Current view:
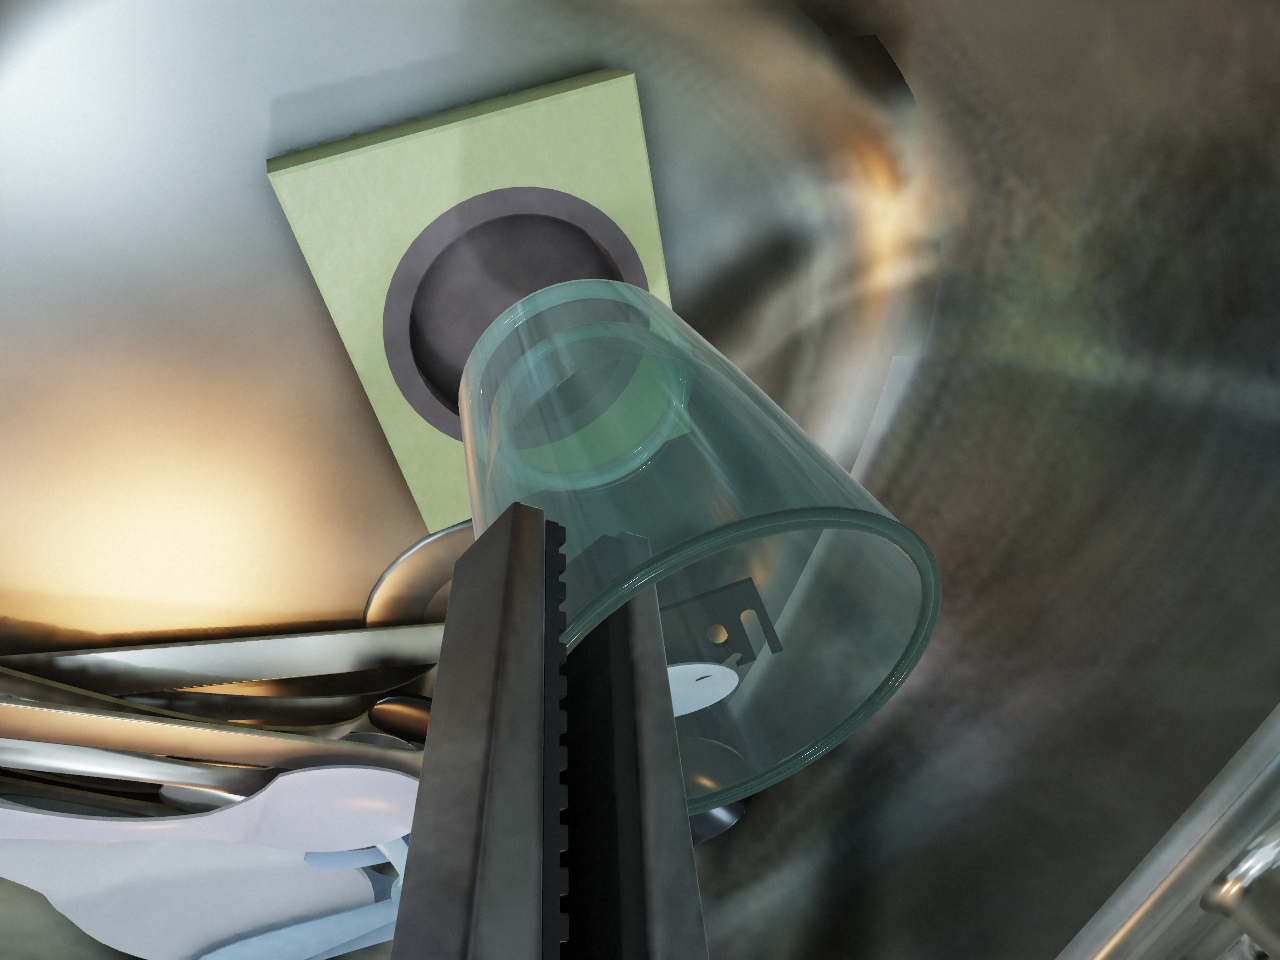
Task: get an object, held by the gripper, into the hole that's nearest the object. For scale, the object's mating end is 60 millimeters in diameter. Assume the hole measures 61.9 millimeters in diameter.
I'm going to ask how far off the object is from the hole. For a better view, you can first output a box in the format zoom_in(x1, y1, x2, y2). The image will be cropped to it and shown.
zoom_in(260, 50, 930, 720)
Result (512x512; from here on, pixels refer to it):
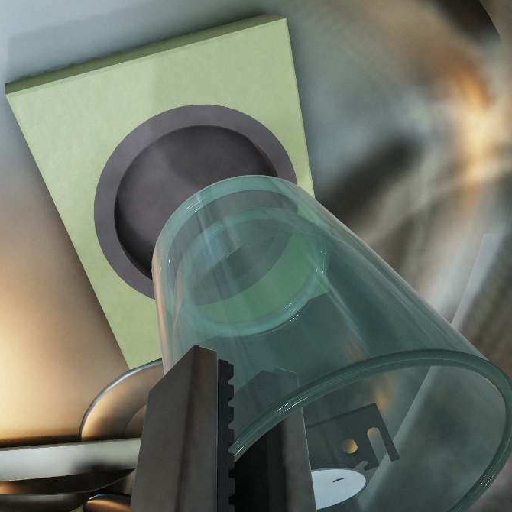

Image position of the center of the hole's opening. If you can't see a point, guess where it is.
x=202, y=213

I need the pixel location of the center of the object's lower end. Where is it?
x=243, y=258

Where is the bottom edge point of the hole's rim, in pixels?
x=209, y=289

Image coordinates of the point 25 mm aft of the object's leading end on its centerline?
x=267, y=303

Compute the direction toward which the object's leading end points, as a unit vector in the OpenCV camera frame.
[-0.33, -0.61, 0.72]

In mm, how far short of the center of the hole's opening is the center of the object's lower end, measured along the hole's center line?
34 mm

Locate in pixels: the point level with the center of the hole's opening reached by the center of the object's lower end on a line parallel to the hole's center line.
x=212, y=219

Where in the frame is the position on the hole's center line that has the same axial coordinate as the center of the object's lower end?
x=232, y=252

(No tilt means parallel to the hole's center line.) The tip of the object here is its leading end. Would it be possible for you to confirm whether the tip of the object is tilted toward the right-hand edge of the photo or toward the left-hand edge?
It is tilted toward the right-hand edge.

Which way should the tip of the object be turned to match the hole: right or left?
Left

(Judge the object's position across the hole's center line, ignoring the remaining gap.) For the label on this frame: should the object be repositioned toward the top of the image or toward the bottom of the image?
Top

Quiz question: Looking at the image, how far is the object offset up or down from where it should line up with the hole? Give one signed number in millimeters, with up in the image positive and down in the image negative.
-3 mm

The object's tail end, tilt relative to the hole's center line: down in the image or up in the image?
Down
